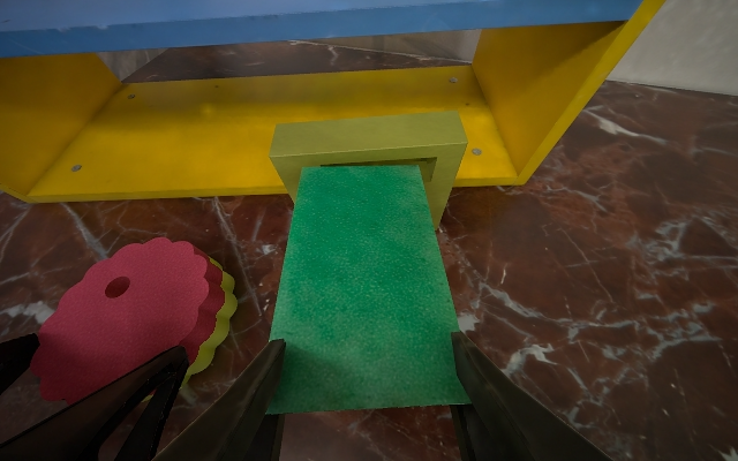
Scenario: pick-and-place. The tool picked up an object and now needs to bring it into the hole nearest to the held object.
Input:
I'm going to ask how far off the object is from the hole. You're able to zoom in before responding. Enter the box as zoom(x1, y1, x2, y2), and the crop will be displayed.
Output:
zoom(150, 40, 520, 410)
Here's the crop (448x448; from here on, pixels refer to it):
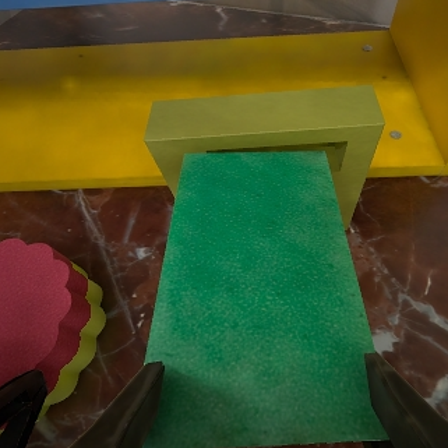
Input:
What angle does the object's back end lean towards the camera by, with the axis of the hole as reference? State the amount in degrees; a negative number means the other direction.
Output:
7
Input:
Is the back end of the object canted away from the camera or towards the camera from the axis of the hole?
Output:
Towards
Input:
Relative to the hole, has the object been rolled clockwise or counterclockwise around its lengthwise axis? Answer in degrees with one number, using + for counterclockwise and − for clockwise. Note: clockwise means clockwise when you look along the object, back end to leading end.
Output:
-4
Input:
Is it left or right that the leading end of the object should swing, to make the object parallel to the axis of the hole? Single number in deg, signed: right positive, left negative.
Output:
1
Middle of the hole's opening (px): (276, 161)
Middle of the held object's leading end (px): (255, 168)
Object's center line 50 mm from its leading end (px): (258, 249)
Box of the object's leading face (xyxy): [184, 150, 325, 184]
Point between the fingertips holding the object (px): (261, 361)
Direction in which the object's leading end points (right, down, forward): [-0.04, -0.80, 0.60]
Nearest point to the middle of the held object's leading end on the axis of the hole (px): (277, 167)
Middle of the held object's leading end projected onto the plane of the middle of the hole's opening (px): (255, 162)
